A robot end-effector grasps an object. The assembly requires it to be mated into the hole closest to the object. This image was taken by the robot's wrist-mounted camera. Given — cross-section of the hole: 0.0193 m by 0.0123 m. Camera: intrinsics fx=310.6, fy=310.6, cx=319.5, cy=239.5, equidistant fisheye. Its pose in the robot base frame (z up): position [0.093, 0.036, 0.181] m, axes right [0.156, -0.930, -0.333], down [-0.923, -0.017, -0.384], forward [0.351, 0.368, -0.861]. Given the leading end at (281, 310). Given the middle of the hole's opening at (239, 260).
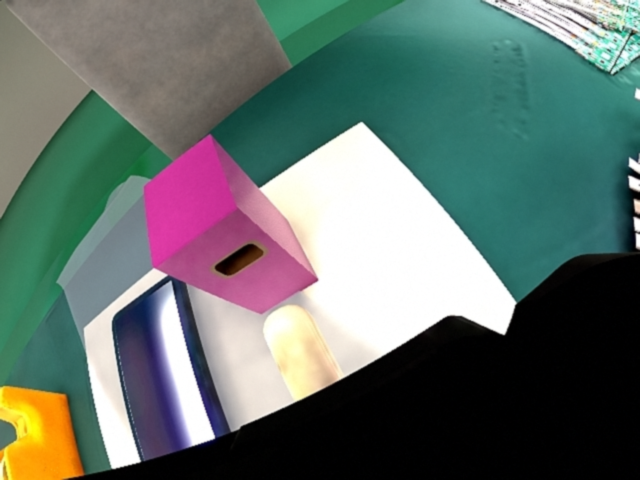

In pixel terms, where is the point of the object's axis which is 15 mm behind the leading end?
(299, 349)

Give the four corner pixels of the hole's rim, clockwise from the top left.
(211, 267), (251, 241), (266, 253), (229, 277)

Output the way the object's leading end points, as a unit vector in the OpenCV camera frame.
[-0.44, -0.74, 0.51]

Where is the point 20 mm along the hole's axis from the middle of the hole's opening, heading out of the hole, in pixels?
(255, 303)

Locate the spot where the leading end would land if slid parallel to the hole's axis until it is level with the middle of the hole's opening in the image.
(254, 248)

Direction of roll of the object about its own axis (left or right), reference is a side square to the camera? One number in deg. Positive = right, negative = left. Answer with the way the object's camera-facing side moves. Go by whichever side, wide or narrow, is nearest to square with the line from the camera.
-13

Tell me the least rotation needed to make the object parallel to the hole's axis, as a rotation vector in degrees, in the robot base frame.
[0, 0, -1]

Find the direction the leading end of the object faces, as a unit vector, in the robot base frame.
[0.80, 0.61, 0.00]

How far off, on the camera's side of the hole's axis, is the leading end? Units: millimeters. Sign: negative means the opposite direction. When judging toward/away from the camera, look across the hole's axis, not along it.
4.2
